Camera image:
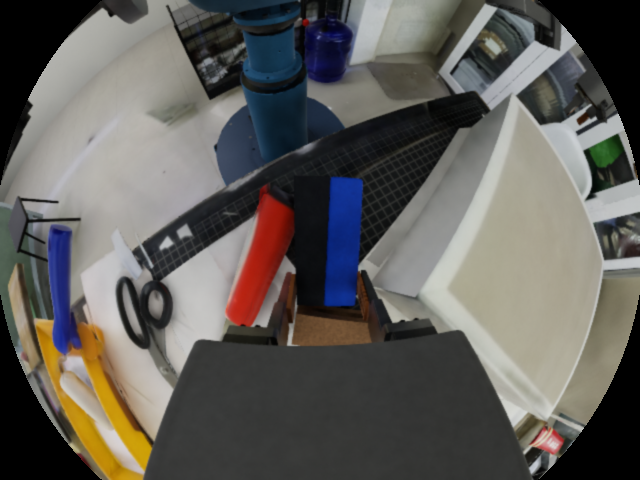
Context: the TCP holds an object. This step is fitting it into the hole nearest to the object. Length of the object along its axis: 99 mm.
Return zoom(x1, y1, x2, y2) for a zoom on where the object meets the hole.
zoom(210, 130, 430, 350)
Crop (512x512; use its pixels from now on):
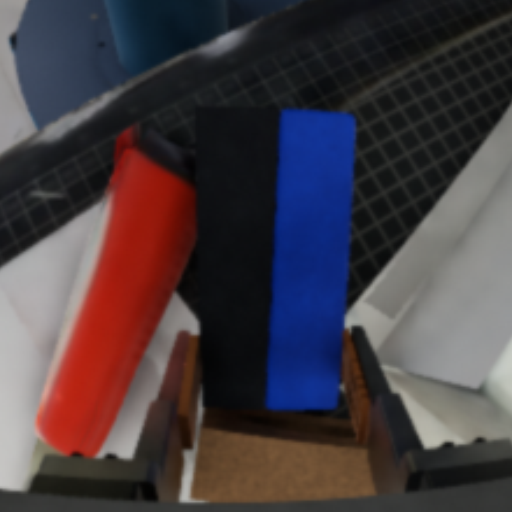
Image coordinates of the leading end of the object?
x=268, y=408
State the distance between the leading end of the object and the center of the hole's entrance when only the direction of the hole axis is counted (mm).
4.7 mm
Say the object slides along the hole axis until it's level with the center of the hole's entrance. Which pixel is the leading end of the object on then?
x=266, y=420
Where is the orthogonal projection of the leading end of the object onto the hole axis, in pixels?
x=308, y=416
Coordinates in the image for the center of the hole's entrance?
x=305, y=427
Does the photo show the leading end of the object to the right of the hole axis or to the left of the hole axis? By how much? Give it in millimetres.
Left, 13.7 mm
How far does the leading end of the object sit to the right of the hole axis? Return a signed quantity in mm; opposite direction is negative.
-13.7
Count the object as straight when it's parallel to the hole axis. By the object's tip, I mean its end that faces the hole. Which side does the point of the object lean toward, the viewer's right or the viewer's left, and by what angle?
The viewer's right, 9°
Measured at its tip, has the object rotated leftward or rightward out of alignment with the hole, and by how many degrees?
Rightward, 9°
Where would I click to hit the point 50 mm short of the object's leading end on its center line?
x=274, y=267
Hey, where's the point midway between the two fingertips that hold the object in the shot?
x=271, y=349
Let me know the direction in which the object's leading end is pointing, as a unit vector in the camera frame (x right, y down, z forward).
[-0.03, 0.97, 0.23]
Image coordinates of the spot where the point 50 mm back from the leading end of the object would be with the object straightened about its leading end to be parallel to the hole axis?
x=298, y=271
